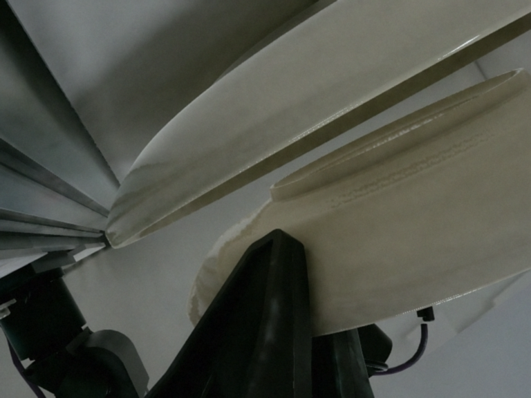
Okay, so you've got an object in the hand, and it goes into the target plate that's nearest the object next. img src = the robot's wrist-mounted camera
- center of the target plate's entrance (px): x=368, y=114
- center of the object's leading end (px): x=386, y=131
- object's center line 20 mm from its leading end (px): x=407, y=176
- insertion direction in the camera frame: [-0.47, -0.88, -0.03]
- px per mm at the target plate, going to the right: 2.8
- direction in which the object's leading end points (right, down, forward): [-0.44, -0.89, -0.07]
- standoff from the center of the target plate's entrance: 8.7 mm
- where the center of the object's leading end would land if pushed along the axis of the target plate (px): x=375, y=111
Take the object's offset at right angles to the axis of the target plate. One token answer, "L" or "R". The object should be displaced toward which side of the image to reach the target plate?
L
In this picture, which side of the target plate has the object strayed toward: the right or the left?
It has strayed toward the right.
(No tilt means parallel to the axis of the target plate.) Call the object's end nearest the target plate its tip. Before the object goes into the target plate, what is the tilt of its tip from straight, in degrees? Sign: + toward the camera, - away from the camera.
+2°
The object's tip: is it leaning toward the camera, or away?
toward
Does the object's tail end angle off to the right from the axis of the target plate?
no
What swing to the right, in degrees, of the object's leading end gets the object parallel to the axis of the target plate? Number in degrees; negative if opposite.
-3
